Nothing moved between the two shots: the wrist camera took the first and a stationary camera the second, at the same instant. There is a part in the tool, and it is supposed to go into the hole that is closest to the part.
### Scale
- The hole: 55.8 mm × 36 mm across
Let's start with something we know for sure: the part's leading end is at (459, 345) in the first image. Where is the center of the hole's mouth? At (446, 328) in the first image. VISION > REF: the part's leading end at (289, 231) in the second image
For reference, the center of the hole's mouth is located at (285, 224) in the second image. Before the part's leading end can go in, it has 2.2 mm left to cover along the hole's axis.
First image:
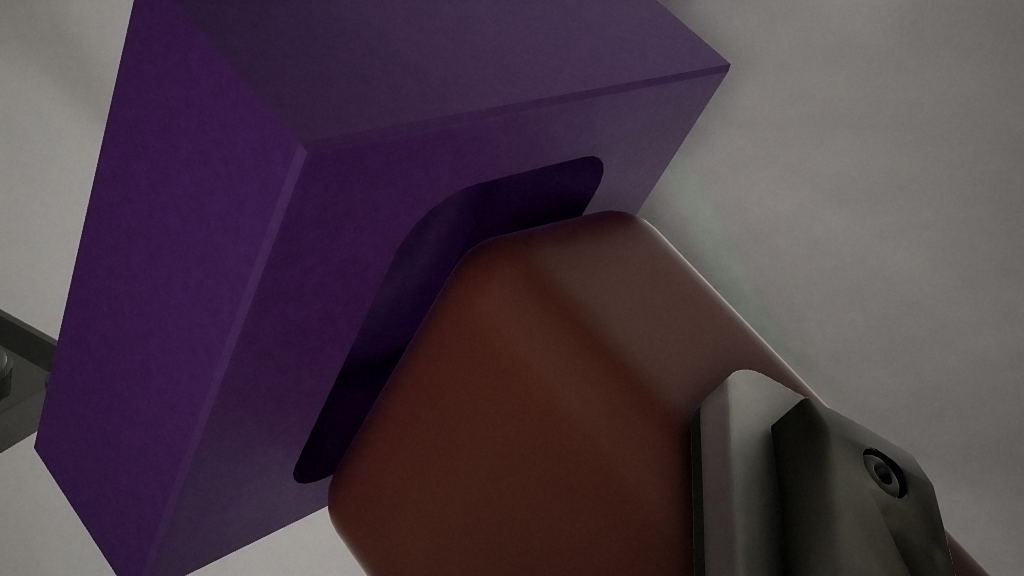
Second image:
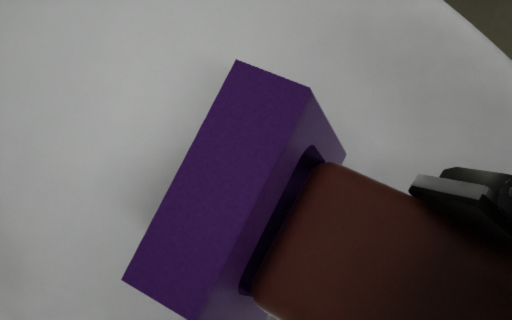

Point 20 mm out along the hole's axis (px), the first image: (543, 438)
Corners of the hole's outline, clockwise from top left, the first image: (422, 197), (622, 146), (462, 414), (279, 499)
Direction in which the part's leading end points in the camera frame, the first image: [-0.61, -0.70, 0.36]
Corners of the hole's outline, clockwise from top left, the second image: (309, 138), (328, 166), (263, 298), (232, 293)
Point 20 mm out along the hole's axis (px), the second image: (336, 248)
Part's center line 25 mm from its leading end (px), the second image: (353, 264)
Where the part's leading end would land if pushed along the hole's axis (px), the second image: (284, 229)
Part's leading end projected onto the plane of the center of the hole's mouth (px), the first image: (449, 333)
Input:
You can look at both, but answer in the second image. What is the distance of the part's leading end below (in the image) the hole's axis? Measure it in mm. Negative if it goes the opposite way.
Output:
1.8
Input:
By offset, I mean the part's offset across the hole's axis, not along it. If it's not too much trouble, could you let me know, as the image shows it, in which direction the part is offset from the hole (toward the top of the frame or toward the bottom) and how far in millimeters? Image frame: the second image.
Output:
Toward the bottom of the frame, 1.8 mm
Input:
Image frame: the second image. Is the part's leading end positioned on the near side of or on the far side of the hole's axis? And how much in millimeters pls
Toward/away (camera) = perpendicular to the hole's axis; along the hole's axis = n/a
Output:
1.5 mm to the far side
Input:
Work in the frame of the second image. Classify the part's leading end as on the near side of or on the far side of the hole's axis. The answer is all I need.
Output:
Far side
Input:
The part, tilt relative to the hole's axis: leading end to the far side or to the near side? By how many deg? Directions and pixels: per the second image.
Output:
1 deg to the far side
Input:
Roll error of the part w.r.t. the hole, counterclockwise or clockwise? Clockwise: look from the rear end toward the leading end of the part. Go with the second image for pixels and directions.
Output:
Clockwise
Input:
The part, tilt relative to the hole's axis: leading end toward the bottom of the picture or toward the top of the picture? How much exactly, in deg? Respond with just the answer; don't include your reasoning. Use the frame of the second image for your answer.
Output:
1 deg up
